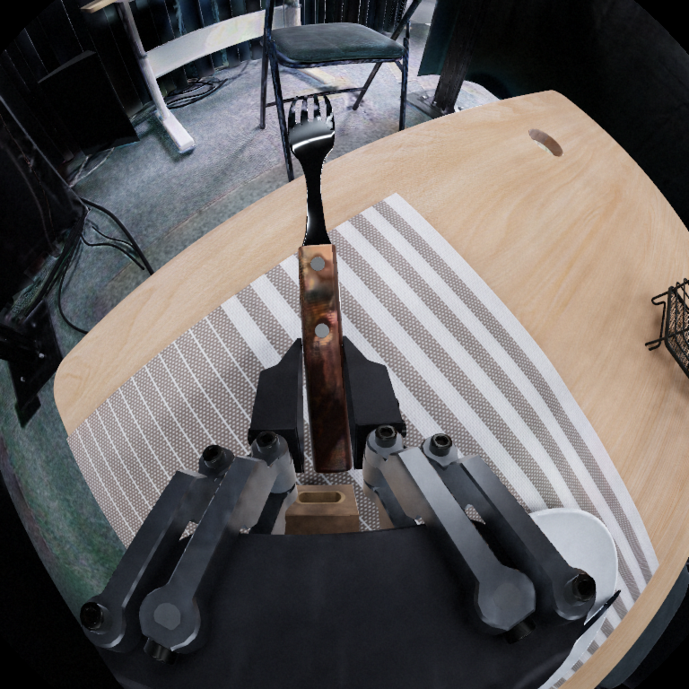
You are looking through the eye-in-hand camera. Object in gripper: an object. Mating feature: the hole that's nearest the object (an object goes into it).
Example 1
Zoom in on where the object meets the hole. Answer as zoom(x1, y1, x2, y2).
zoom(230, 340, 430, 540)
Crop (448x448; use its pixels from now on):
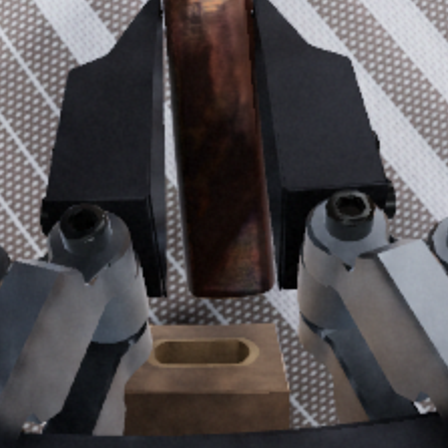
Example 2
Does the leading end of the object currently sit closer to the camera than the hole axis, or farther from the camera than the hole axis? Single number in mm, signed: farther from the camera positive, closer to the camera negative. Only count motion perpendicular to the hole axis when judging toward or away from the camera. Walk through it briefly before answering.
Leading end at (231, 293), hole at (201, 352)
Gap along the axis ≈ 9.3 mm
Pushed straight in, it lands at (232, 333)
Its miss has a component of 17.9 px farther from the camera
Scale that way ≈ 2.13 px/mm
Offset = 17.9 / 2.13 = 8.4 mm
Answer: 8.4
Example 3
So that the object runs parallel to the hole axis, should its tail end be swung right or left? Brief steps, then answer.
Leading end at (231, 293)
50 mm back along its center line: (212, 51)
If it were straight, that would be at (227, 48)
The difference has a component of 14.7 px left
At about 5.26 px/mm, that's 14.7 / 5.26 = 2.8 mm
Its tail end leans asin(2.8 / 50) = 3° that way, so its leading end points right
Answer: Right
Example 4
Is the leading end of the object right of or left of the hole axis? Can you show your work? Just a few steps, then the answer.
Leading end at (231, 293), hole at (201, 352)
Gap along the axis ≈ 9.3 mm
Pushed straight in, it lands at (232, 333)
Its miss has a component of 31.8 px right
Scale that way ≈ 4.98 px/mm
Offset = 31.8 / 4.98 = 6.4 mm
Answer: Right
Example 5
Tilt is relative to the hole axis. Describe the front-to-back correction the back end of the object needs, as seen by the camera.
Leaning away from the camera
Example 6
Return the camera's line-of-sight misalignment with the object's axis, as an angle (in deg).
63
